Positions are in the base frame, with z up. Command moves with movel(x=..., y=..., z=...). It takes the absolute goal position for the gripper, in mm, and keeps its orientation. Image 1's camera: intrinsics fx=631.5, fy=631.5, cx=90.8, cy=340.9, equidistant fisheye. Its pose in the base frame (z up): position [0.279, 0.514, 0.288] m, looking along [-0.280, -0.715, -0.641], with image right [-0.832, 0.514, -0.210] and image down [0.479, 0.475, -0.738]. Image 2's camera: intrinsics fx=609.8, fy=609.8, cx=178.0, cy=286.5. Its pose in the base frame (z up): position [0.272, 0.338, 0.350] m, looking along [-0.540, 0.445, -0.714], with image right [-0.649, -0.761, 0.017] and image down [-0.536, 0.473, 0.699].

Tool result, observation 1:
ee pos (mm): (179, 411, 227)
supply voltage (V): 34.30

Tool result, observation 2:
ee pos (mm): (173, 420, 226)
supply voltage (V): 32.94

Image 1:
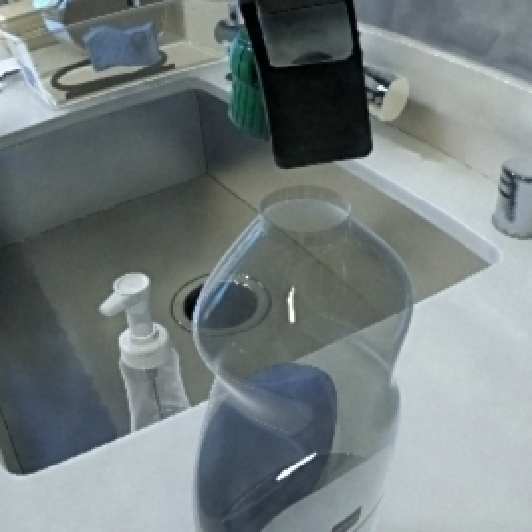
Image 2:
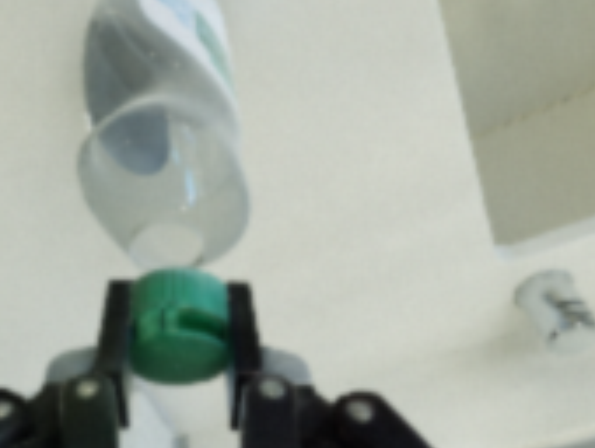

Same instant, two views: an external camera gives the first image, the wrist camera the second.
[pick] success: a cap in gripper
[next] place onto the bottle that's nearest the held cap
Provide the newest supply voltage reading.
32.94 V
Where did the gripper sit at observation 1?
(179, 411, 227)
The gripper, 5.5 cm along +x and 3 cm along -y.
movel(x=228, y=390, z=226)
